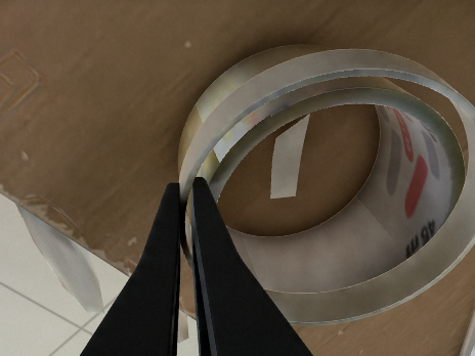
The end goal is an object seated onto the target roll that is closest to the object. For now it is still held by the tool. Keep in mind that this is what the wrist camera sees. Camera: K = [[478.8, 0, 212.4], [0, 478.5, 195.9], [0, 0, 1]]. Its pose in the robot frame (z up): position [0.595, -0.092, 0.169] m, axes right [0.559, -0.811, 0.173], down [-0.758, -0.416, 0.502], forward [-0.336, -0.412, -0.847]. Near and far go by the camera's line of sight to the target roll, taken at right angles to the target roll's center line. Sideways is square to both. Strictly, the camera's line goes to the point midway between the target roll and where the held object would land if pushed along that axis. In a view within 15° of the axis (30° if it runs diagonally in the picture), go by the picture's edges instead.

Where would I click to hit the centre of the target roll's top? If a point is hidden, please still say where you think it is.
(334, 223)

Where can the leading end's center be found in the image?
(325, 195)

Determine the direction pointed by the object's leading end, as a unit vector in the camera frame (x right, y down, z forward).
[-0.05, -0.58, 0.82]

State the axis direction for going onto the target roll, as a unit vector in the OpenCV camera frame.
[-0.17, -0.50, 0.85]

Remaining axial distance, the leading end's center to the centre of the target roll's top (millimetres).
6.8 mm

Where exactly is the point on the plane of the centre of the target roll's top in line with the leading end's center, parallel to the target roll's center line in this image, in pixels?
(316, 183)

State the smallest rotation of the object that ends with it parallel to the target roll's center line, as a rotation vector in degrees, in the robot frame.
[3, 8, 0]

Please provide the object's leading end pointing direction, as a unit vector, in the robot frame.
[0.13, -0.05, -0.99]

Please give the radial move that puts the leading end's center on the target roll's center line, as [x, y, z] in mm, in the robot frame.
[-8.3, -14.9, 0.0]

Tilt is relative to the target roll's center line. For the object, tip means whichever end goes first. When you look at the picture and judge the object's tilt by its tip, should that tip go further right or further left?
The tip should go further left.

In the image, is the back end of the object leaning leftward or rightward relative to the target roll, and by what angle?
Leftward, 8°

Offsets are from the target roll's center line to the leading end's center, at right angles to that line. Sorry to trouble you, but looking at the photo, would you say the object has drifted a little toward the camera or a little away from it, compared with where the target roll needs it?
toward

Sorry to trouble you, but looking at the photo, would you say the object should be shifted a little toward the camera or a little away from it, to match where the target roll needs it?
away

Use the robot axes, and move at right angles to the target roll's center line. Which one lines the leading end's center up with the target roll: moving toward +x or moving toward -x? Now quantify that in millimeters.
-x, 8.3 mm

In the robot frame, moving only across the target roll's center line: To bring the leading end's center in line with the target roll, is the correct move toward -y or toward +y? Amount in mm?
-y, 14.9 mm
